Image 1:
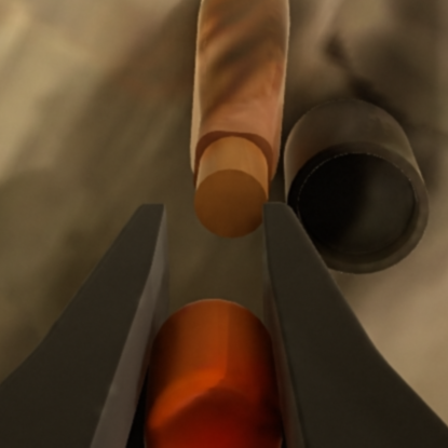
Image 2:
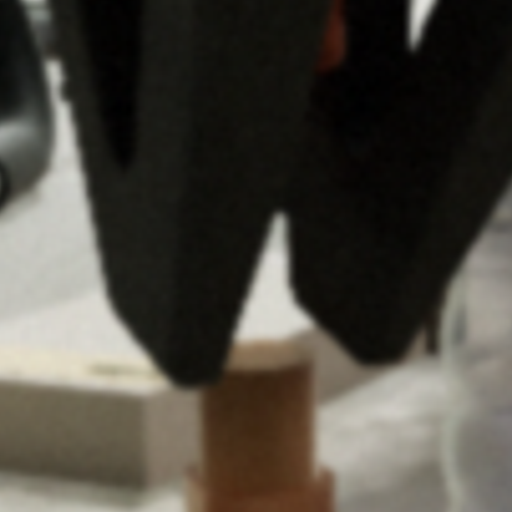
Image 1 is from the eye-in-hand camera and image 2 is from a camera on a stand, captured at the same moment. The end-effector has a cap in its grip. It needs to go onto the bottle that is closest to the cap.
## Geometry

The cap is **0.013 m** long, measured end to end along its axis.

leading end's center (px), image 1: (213, 355)
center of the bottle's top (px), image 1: (230, 203)
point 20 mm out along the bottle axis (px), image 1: (223, 303)
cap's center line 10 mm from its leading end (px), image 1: (213, 419)
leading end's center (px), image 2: (259, 72)
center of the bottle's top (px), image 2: (256, 354)
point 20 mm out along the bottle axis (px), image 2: (249, 97)
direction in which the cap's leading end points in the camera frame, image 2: [0.02, 1.00, -0.06]
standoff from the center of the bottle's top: 22.3 mm
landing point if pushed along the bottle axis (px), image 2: (267, 368)
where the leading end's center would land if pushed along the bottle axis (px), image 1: (223, 234)
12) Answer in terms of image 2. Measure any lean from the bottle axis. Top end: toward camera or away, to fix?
toward
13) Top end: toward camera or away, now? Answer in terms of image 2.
away
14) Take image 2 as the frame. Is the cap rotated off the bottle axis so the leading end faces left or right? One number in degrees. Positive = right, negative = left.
0
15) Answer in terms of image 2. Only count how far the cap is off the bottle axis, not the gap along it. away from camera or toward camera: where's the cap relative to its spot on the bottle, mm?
toward camera, 4.2 mm
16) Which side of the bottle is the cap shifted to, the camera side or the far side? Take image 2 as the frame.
The camera side, 4.2 mm.
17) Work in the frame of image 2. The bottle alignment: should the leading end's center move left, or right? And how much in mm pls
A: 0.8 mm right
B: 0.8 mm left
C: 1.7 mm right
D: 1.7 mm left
B
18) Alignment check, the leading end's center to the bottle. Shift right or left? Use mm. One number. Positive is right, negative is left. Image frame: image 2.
-0.8
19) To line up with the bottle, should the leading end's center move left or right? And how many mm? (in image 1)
right, 0.6 mm
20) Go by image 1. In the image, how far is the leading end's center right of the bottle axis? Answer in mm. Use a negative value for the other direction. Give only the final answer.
-0.6
